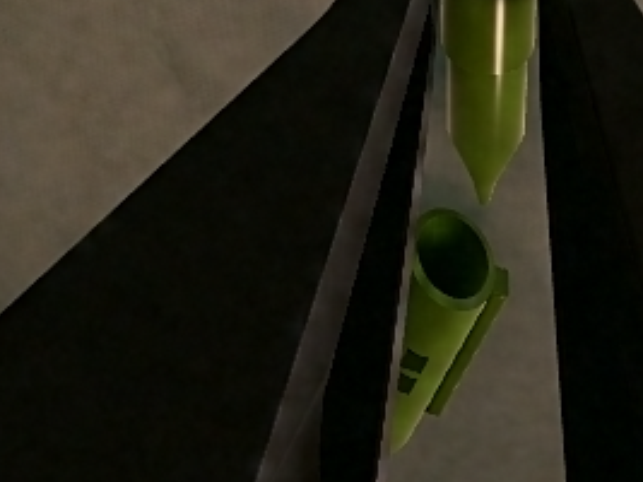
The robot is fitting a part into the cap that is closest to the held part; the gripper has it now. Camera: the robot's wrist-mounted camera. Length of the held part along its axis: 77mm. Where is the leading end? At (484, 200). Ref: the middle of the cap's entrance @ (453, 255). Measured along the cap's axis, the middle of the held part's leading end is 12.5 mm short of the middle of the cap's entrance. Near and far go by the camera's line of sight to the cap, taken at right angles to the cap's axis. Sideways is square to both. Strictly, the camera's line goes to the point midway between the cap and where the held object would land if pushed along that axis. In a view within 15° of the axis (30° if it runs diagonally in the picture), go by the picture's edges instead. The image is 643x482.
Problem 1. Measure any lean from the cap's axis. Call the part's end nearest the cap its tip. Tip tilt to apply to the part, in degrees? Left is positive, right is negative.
+19.5°
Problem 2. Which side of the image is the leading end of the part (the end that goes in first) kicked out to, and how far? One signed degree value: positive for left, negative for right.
-19.5°
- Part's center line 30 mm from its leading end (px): (487, 43)
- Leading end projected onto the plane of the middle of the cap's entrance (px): (454, 256)
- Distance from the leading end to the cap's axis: 0 mm
